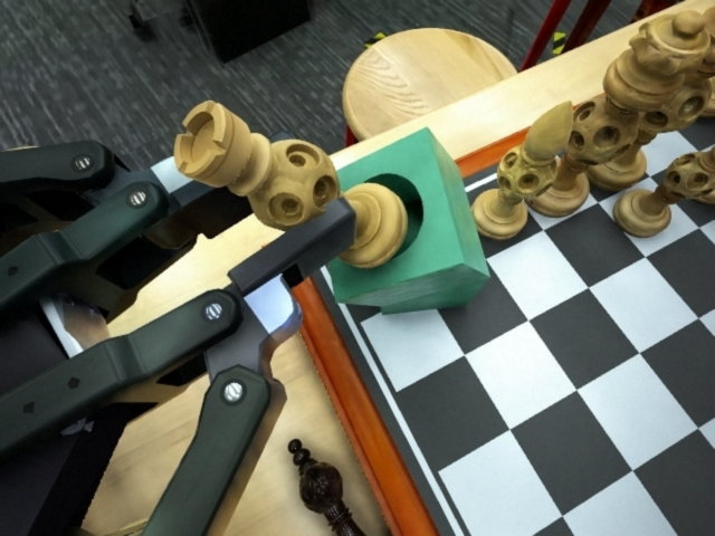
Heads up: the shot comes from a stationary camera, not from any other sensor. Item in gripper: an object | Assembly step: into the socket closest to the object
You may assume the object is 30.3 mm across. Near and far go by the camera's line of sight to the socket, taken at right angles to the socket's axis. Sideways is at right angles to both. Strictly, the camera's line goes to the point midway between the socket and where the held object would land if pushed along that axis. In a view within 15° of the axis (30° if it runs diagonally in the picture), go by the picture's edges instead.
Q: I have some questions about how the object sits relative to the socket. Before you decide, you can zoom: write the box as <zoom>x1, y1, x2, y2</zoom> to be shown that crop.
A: <zoom>150, 20, 560, 430</zoom>
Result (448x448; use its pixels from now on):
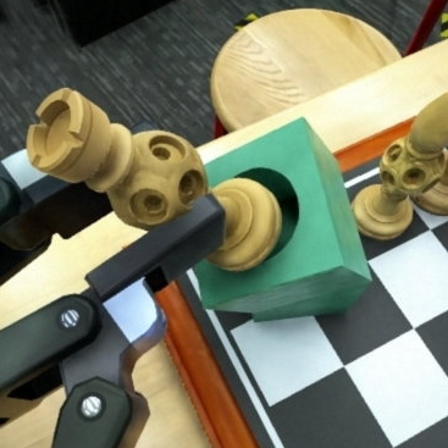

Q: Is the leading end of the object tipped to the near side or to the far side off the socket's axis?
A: near side

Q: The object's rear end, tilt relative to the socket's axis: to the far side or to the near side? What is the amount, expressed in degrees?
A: far side, 4 degrees

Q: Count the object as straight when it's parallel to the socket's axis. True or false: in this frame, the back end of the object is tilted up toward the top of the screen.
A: True

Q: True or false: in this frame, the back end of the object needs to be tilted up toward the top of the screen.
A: False

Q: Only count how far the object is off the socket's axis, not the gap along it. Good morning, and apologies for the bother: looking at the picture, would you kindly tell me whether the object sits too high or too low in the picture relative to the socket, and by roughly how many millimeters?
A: Too low, by 5.3 mm

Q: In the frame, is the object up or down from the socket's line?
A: It's down from the line in the frame.

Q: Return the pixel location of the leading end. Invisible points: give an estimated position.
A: (243, 228)

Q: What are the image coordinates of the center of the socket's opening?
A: (252, 215)

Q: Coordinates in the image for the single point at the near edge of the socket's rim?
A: (293, 235)

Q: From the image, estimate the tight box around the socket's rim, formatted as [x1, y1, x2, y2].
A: [211, 167, 299, 264]

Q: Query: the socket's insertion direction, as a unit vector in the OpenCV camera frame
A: [0.49, 0.12, 0.86]

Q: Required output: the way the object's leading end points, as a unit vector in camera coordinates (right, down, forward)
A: [0.53, 0.18, 0.83]

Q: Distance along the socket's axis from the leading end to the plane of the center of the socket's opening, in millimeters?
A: 4.4 mm

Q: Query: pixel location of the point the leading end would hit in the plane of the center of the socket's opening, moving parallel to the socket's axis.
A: (249, 230)

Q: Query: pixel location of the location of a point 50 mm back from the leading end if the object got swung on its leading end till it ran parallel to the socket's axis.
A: (146, 184)
